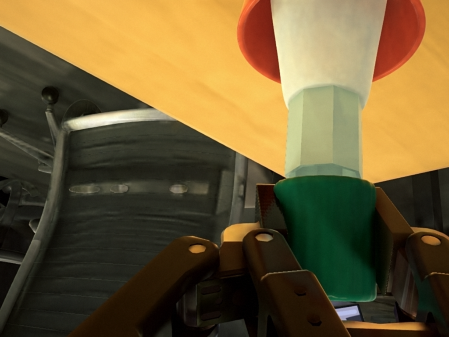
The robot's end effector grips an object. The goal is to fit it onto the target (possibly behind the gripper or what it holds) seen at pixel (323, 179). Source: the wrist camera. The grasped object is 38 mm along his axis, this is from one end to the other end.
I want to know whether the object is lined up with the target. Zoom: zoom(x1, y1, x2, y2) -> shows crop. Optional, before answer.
zoom(209, 90, 449, 330)
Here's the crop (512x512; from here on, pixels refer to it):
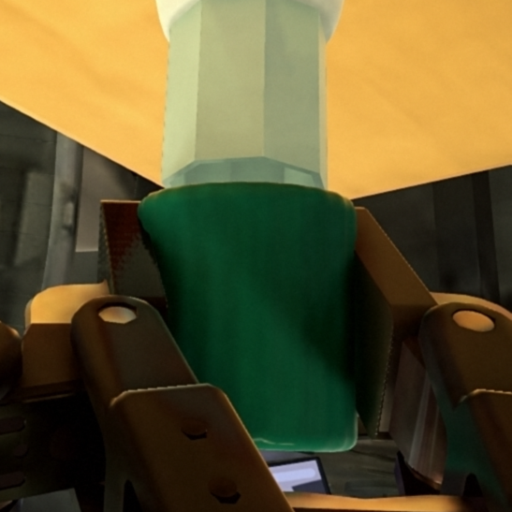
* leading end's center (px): (244, 201)
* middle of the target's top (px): (243, 190)
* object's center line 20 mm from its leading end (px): (244, 325)
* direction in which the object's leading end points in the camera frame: [0.05, -0.97, 0.22]
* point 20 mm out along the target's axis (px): (241, 300)
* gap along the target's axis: 0.64 cm
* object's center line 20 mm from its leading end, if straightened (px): (242, 320)
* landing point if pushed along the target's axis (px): (244, 166)
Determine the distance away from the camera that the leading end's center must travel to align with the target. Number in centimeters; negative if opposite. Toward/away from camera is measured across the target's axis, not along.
1.06
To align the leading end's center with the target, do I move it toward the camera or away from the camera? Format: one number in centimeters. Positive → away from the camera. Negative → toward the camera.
1.06
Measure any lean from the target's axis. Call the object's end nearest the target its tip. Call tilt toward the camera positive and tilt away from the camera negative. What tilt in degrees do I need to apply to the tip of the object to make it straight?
-11°
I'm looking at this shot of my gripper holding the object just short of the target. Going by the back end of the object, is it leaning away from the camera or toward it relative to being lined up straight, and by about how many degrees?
Away from the camera, 11°
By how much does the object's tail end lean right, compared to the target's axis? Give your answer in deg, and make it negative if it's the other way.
1
